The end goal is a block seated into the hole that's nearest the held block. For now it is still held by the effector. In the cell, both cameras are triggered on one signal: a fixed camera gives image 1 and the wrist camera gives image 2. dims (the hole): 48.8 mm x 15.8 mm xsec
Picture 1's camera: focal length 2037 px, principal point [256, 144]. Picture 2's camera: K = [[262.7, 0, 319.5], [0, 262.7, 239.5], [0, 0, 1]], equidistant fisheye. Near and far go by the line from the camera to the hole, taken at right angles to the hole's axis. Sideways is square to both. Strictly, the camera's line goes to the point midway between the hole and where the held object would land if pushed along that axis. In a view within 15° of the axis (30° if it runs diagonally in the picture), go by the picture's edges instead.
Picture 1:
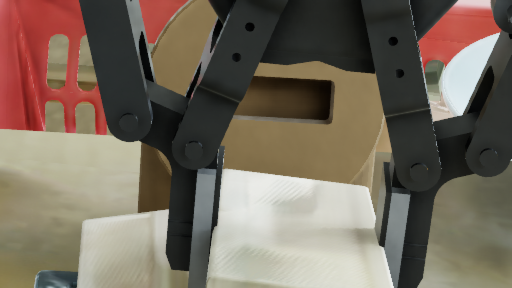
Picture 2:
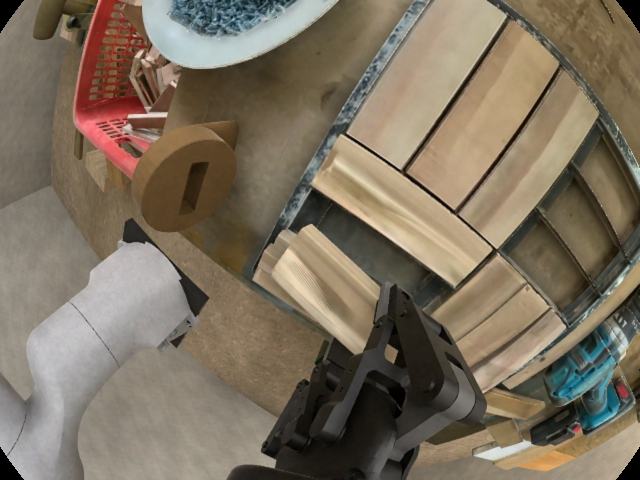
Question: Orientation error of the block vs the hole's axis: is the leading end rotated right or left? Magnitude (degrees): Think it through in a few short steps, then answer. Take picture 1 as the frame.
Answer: Leading end at [292, 198]
50 mm back along its center line: [294, 232]
If it were straight, that would be at [302, 222]
The difference has a component of 7.7 px left
At about 3.44 px/mm, that's 7.7 / 3.44 = 2.2 mm
Its tail end leans asin(2.2 / 50) = 3° that way, so its leading end points right
So: 3° right
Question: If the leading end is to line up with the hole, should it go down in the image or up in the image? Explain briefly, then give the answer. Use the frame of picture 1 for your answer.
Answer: Leading end at [292, 198], hole at [265, 98]
Gap along the axis ≈ 84.4 mm
Pushed straight in, it lands at [278, 166]
Its miss has a component of 67.4 px down in the image
Scale that way ≈ 2.8 px/mm
Offset = 67.4 / 2.8 = 24.1 mm
So: Up
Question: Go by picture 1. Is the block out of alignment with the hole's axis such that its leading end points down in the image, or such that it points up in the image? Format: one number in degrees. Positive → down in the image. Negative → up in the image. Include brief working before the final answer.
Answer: Leading end at [292, 198]
50 mm back along its center line: [294, 232]
If it were straight, that would be at [302, 222]
The difference has a component of 9.7 px down in the image
At about 3.41 px/mm, that's 9.7 / 3.41 = 2.8 mm
Its tail end leans asin(2.8 / 50) = 3° that way, so its leading end points up in the image
So: -3
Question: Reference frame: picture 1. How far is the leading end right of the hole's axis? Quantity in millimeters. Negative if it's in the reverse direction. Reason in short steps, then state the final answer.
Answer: Leading end at [292, 198], hole at [265, 98]
Gap along the axis ≈ 84.4 mm
Pushed straight in, it lands at [278, 166]
Its miss has a component of 13.7 px right
Scale that way ≈ 2.82 px/mm
Offset = 13.7 / 2.82 = 4.9 mm
So: 4.9
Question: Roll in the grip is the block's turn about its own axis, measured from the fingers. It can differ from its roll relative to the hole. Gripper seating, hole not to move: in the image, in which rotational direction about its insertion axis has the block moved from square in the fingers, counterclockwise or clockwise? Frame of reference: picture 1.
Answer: Clockwise
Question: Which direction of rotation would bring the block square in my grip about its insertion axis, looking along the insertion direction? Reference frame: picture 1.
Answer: Counterclockwise
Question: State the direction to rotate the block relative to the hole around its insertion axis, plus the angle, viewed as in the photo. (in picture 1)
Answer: counterclockwise, 4°
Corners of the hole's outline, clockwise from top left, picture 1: [197, 72], [335, 80], [332, 124], [195, 117]
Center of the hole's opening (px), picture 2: [192, 189]
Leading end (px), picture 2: [289, 250]
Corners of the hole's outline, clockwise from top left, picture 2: [191, 163], [209, 161], [194, 212], [178, 216]
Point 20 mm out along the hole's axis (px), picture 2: [206, 205]
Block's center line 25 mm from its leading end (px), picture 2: [315, 275]
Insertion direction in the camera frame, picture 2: [-0.72, -0.66, 0.22]
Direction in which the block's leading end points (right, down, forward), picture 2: [-0.72, -0.67, 0.15]
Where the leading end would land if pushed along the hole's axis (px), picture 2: [218, 179]
